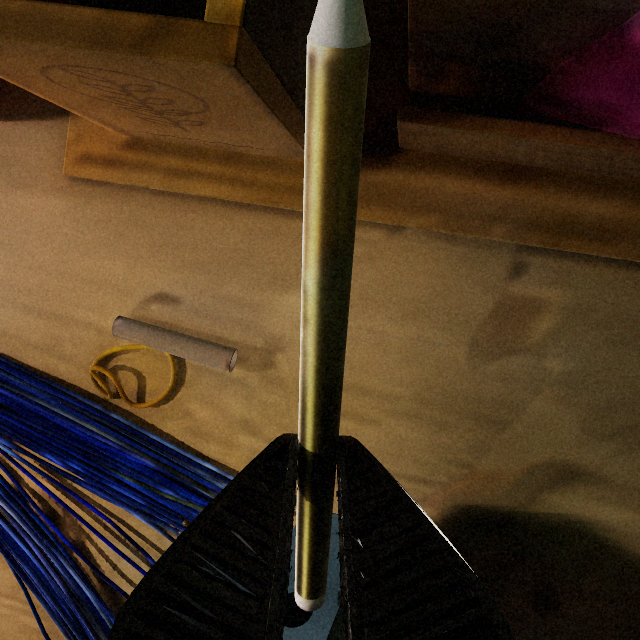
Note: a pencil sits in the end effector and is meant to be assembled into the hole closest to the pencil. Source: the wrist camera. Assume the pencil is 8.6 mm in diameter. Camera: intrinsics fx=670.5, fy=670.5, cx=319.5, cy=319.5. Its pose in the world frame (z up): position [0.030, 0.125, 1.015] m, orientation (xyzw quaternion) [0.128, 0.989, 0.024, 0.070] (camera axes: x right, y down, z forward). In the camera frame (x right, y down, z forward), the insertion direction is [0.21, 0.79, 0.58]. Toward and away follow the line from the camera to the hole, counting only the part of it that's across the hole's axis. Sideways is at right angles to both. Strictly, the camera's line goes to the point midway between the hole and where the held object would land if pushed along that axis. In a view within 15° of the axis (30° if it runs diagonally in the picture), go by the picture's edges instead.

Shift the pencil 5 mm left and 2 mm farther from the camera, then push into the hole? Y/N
No. Swing the pencil's back end 12 deg left and 8 deg farther from the camera, pivoting on its leading end. Then make that move, and push it straight in.

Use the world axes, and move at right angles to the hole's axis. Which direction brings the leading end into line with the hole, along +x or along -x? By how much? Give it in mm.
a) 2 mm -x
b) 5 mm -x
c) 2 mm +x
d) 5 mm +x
d

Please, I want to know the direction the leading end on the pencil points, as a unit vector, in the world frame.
[0.32, 0.75, -0.57]

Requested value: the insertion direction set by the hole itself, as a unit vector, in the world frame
[0.08, 0.83, -0.55]

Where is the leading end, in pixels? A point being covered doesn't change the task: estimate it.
(310, 597)

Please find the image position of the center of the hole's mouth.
(295, 609)

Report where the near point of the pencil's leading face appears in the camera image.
(315, 612)

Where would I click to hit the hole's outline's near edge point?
(301, 625)

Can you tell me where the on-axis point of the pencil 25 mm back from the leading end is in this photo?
(312, 547)

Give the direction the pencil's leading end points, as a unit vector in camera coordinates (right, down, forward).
[-0.04, 0.77, 0.64]

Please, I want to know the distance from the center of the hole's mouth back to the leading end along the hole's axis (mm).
5

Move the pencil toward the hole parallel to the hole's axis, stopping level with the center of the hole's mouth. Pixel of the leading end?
(313, 607)

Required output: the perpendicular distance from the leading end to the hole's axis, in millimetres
5
